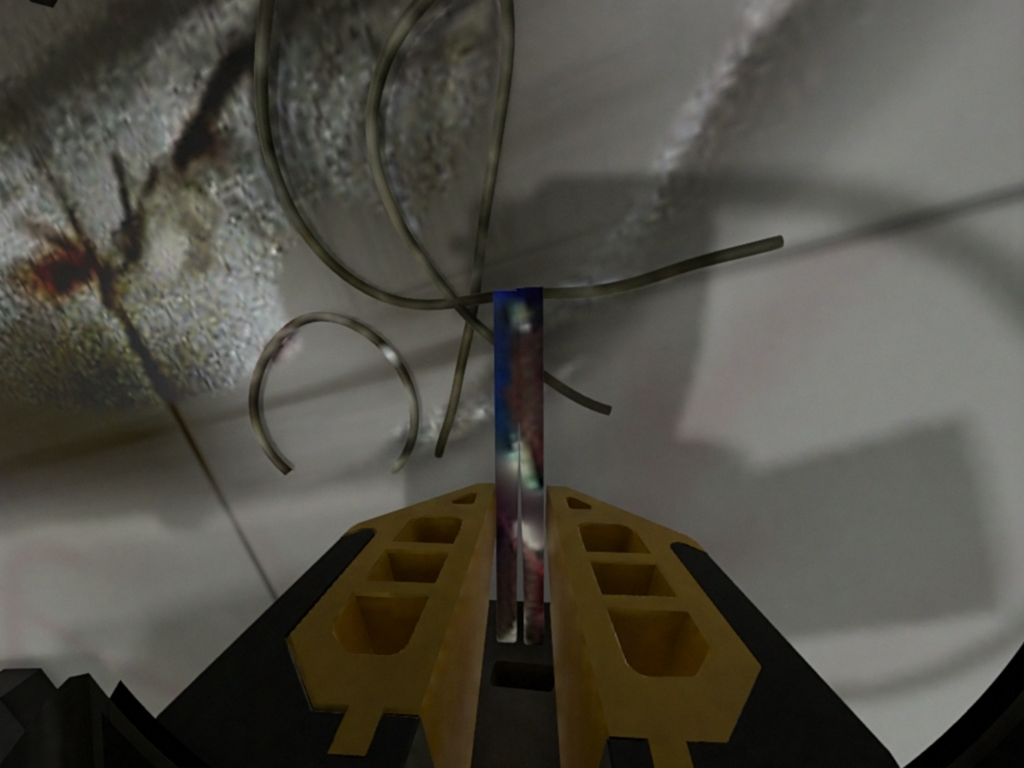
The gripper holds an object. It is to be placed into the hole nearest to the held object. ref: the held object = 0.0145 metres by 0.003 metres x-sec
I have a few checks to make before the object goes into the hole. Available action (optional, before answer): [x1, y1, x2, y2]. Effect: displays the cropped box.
[350, 518, 600, 768]
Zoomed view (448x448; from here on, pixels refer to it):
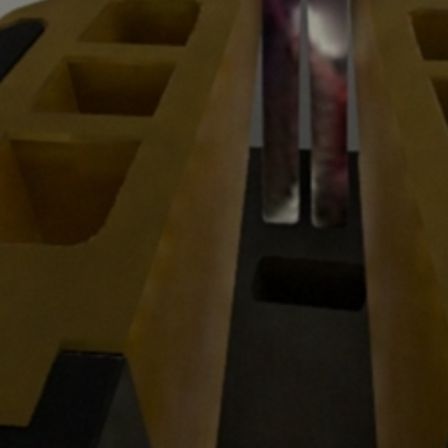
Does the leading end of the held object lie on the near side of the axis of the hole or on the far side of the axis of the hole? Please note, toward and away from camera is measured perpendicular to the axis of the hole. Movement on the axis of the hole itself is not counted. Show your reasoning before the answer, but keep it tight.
Leading end at [305, 218], hole at [309, 282]
Gap along the axis ≈ 3.4 mm
Pushed straight in, it lands at [308, 233]
Its miss has a component of 47.1 px to the far side
Scale that way ≈ 5.93 px/mm
Offset = 47.1 / 5.93 = 7.9 mm
Answer: Far side
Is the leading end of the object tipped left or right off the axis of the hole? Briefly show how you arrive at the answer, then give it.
Leading end at [305, 218]
30 mm back along its center line: [304, 77]
If it were straight, that would be at [277, 74]
The difference has a component of 25.6 px right
At about 6.32 px/mm, that's 25.6 / 6.32 = 4.1 mm
Its rear end leans asin(4.1 / 30) = 8° that way, so its leading end points left
Answer: Left
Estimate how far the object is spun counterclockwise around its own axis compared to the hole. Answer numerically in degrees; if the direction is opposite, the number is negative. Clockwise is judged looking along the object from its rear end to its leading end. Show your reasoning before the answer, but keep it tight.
Across its leading end, its midline runs from [263, 217] to [347, 219]
Matched to the hole, that would run from [264, 211] to [347, 226]
So it's rolled about 9° counterclockwise
Answer: 9
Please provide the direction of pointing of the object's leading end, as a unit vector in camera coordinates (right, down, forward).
[0.01, 0.95, 0.30]
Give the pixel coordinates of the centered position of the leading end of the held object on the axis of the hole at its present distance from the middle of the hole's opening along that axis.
[305, 266]
